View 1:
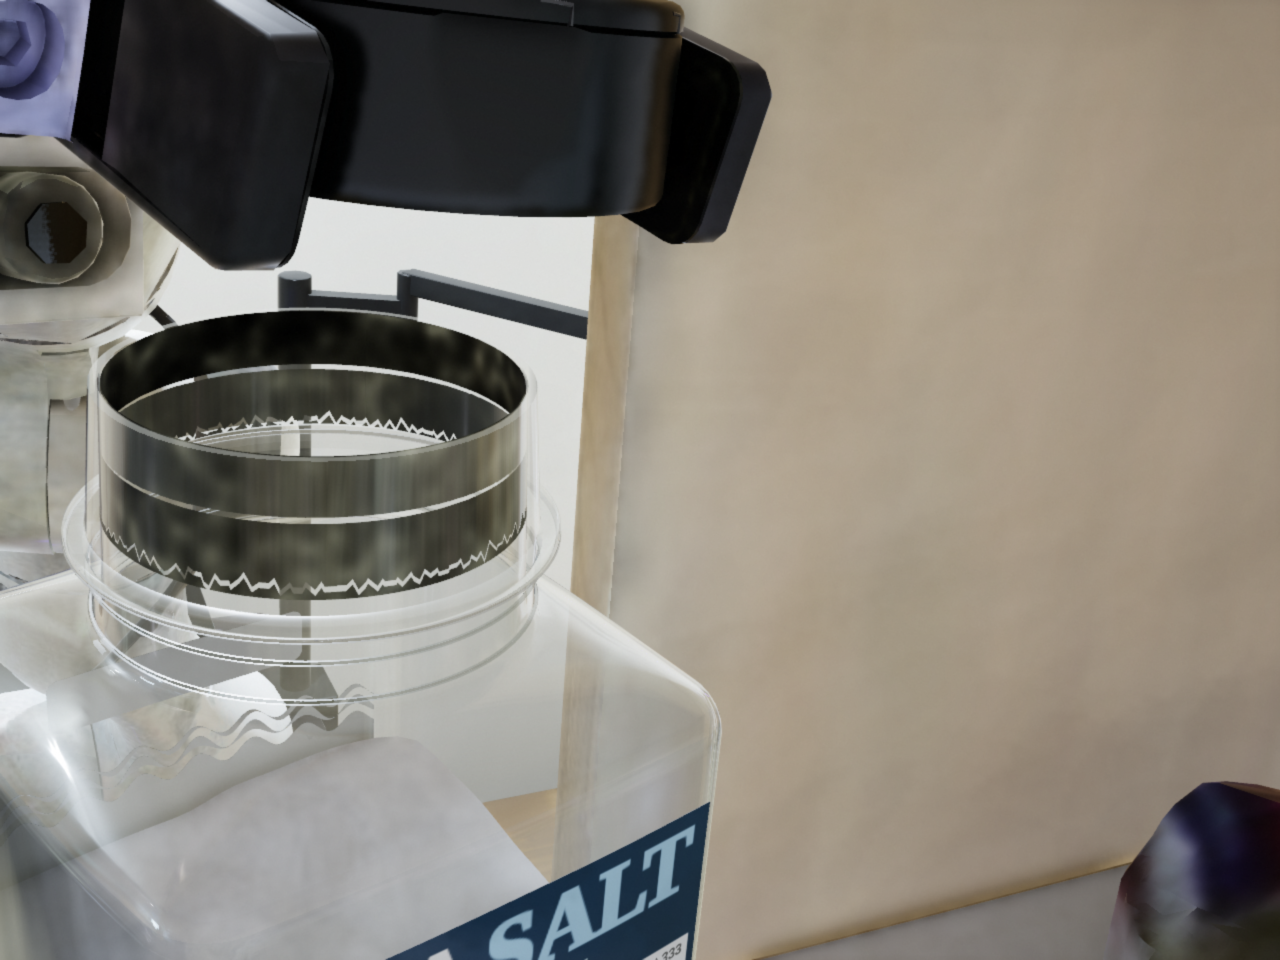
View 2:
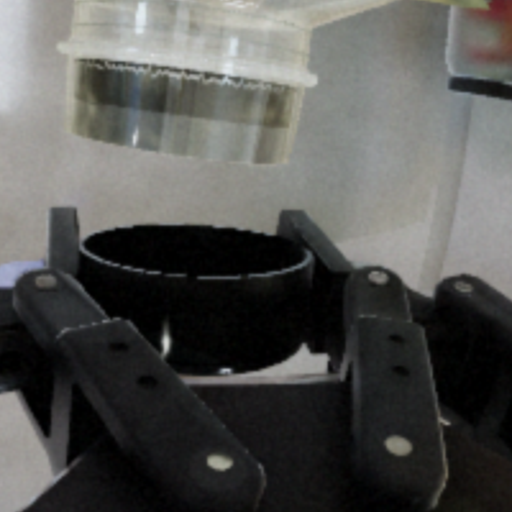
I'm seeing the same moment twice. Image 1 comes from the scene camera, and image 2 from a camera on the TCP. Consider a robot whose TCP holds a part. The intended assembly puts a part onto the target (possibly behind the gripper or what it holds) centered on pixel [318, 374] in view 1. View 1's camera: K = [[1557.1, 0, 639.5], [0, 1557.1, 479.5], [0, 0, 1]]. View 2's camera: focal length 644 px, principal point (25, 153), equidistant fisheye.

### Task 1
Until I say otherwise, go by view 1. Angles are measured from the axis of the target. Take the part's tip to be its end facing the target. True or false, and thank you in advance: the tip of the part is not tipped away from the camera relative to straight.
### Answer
True
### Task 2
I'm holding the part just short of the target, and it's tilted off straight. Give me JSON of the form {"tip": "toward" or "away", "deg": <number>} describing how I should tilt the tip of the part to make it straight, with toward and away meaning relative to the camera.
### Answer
{"tip": "away", "deg": 5}
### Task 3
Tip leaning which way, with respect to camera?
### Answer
Toward the camera.
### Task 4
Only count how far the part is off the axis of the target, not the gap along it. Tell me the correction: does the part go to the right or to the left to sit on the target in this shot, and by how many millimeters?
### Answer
To the left, 9.4 millimeters
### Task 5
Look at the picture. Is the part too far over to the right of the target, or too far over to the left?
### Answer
right
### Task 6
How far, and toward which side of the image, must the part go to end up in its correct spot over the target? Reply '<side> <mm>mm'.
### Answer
left 9.4mm
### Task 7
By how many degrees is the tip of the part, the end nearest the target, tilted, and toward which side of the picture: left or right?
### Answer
3° to the left
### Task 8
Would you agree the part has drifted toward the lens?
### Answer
No
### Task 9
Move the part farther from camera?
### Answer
No
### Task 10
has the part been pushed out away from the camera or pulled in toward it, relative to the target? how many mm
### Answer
pushed out away from the camera, 1.8 mm
